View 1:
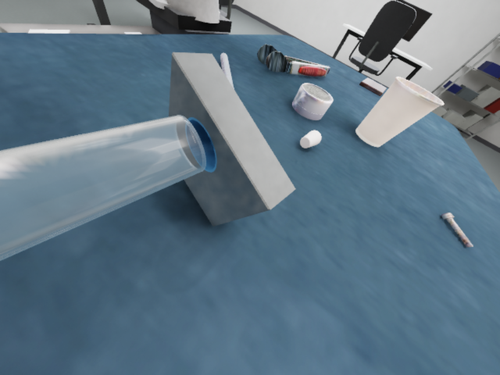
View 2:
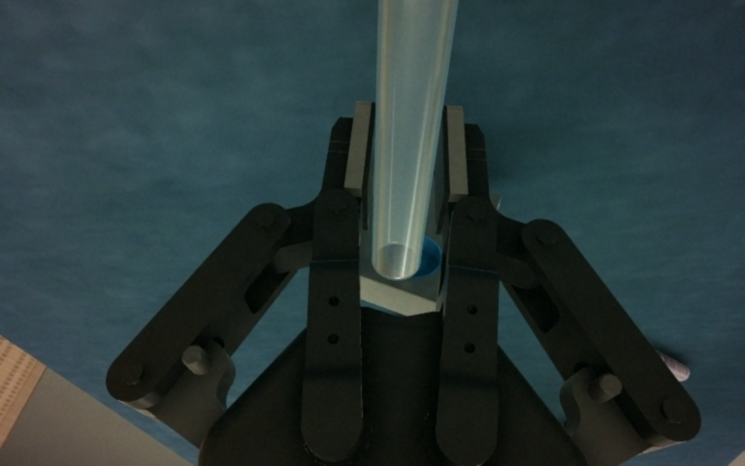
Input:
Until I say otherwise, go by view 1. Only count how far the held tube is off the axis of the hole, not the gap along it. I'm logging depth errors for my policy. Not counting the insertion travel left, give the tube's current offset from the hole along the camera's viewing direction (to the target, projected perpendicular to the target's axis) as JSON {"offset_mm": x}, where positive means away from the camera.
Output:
{"offset_mm": -15}
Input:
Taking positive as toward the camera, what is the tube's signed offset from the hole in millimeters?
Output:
+15 mm
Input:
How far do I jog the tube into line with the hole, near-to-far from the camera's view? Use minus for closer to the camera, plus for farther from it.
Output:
+15 mm
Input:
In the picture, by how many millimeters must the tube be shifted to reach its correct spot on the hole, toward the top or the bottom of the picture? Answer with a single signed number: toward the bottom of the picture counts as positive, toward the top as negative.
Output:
+2 mm
